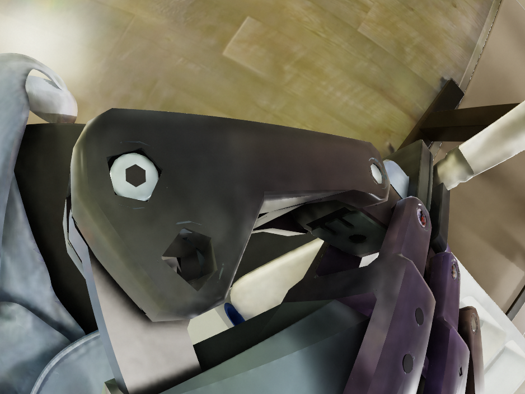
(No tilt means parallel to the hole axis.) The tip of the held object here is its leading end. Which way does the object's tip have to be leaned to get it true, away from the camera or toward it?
Away

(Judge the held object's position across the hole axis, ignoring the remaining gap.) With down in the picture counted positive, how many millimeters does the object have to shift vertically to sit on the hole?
9 mm
